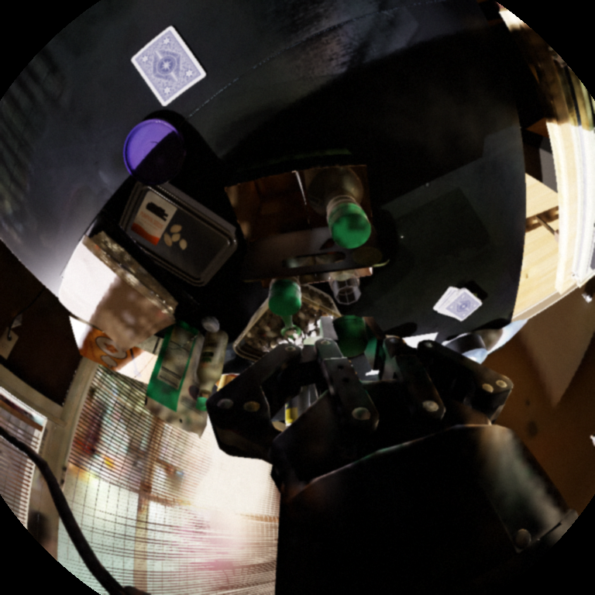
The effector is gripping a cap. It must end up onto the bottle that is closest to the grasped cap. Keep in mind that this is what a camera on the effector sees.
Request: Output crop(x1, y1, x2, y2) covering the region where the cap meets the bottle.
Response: crop(280, 270, 380, 370)
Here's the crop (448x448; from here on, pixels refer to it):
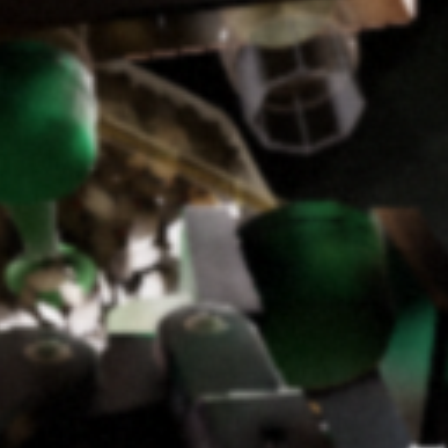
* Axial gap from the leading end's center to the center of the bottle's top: 0.028 m
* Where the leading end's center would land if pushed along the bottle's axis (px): [277, 123]
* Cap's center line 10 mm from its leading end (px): [309, 305]
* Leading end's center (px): [301, 252]

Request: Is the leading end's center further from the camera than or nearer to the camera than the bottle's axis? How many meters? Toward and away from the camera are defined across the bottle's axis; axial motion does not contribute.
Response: Further, 0.001 m
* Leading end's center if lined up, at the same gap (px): [332, 240]
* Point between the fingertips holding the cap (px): [296, 264]
